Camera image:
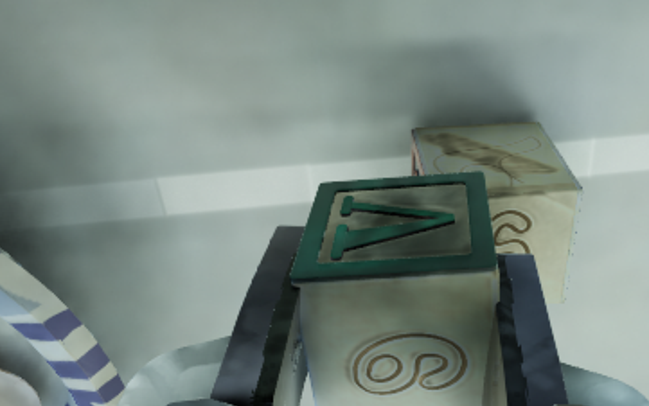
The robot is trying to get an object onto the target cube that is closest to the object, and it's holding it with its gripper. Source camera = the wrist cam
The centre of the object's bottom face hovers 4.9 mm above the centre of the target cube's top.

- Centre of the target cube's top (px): [502, 255]
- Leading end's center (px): [407, 247]
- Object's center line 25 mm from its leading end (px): [400, 335]
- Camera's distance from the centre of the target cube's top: 13.9 cm
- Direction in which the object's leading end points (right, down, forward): [0.03, -0.46, 0.89]
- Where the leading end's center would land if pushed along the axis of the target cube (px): [404, 232]
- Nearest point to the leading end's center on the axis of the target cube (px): [508, 271]

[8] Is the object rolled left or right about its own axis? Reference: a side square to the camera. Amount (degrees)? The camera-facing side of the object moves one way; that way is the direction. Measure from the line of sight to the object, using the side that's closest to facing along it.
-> Left, 9°

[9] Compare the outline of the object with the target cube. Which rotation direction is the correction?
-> Clockwise

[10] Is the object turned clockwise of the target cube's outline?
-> No.

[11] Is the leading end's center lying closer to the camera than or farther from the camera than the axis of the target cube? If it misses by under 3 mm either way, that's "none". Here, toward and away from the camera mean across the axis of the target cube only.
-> Closer

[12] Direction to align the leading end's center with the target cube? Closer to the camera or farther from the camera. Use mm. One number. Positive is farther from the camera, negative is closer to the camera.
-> 12.4

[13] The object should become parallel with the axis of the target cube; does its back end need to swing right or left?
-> Right

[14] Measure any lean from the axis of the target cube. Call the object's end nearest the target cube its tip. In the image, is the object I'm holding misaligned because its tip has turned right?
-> Yes

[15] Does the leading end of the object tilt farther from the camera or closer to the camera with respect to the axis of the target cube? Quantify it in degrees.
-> Farther, 8°

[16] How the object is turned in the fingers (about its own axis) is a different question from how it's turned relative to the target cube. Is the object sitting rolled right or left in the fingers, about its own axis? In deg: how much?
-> Left, 6°
